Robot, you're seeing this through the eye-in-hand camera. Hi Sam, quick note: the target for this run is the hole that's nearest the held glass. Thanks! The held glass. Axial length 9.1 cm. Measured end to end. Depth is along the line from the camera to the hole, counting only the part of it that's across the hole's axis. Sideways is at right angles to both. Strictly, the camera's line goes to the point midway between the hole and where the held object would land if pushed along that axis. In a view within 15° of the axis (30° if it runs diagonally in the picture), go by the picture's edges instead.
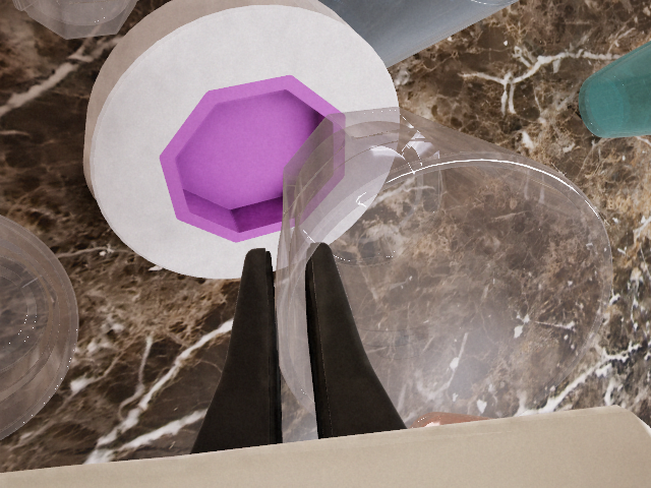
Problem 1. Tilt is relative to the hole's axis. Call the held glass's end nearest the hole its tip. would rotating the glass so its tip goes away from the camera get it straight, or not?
no

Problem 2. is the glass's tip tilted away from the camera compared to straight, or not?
yes

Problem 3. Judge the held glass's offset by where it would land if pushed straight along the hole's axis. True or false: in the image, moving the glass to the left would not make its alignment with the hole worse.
True

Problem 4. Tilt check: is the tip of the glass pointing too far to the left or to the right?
right
